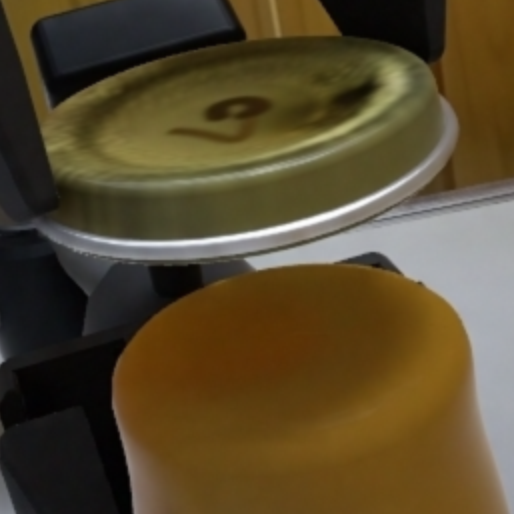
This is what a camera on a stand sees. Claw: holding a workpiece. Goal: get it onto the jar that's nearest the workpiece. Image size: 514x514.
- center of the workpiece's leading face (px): [233, 162]
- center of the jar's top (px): [278, 333]
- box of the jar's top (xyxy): [116, 258, 452, 431]
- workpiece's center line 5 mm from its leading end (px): [227, 129]
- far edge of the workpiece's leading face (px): [221, 95]
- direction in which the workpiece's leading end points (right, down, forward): [0.21, 0.89, 0.41]
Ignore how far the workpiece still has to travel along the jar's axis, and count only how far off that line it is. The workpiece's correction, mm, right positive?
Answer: 1.4 mm
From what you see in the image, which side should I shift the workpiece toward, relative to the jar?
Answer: The right
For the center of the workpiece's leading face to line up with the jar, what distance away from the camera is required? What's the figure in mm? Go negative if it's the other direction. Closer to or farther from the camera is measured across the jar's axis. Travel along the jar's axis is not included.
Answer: -1.7
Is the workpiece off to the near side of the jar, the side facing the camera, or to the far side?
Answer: far
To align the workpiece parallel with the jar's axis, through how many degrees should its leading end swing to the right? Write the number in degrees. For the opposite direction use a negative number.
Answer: 1
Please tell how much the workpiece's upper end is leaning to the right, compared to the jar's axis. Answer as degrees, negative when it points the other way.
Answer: 1
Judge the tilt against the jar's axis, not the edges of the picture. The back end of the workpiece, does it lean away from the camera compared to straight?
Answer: No
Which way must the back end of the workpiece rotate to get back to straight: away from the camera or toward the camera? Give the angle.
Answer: Away from the camera, 4°
